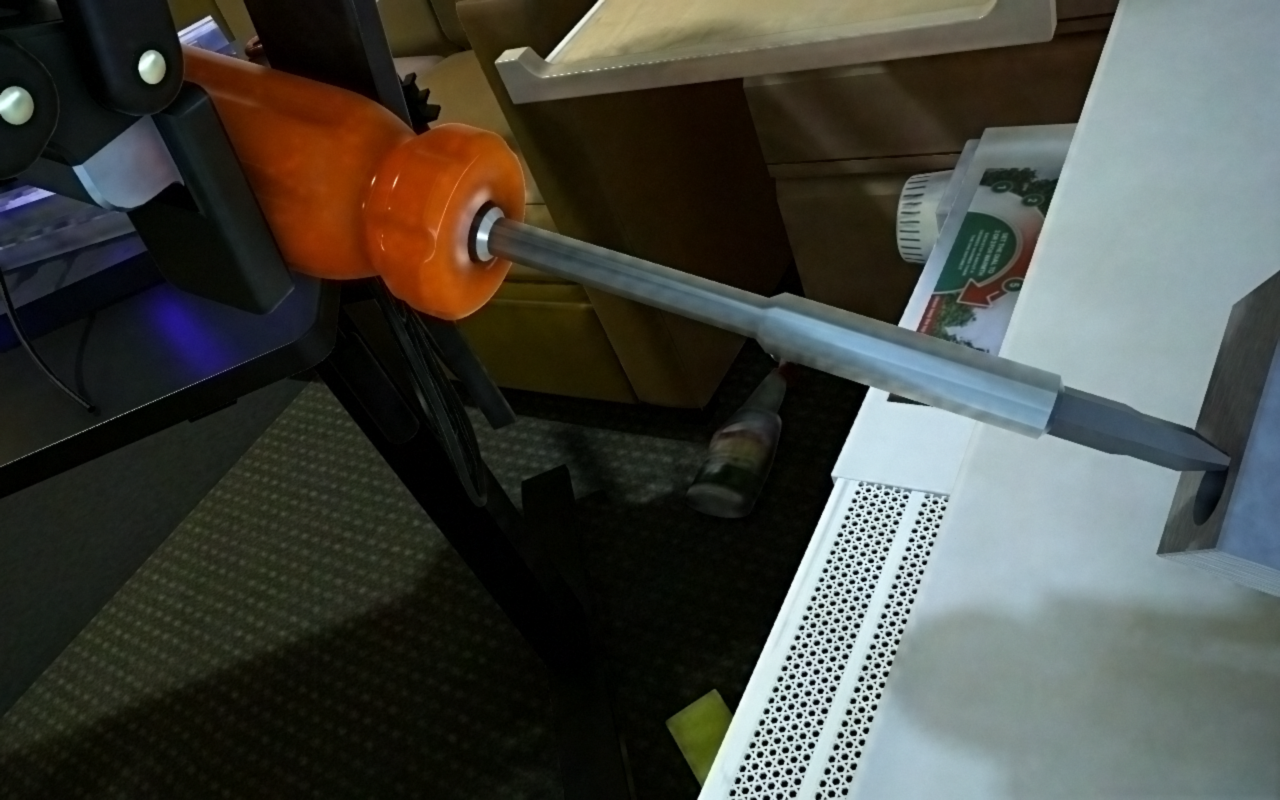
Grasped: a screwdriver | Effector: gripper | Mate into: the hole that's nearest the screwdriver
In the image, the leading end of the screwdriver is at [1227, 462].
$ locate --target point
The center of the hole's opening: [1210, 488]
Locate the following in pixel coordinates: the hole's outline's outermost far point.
[1199, 484]
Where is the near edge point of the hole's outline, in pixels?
[1222, 492]
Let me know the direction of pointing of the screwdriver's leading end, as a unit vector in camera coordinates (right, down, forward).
[0.91, 0.32, -0.27]
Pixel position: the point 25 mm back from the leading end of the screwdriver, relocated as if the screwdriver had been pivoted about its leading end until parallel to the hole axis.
[1021, 400]
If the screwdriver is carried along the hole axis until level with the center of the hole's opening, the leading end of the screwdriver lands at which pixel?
[1238, 466]
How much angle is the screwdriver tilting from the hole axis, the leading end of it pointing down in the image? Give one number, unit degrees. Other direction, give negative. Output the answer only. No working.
0
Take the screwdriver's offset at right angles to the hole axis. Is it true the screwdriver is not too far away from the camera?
Yes
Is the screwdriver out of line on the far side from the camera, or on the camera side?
On the camera side, 8 mm.
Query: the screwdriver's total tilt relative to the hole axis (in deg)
0 degrees
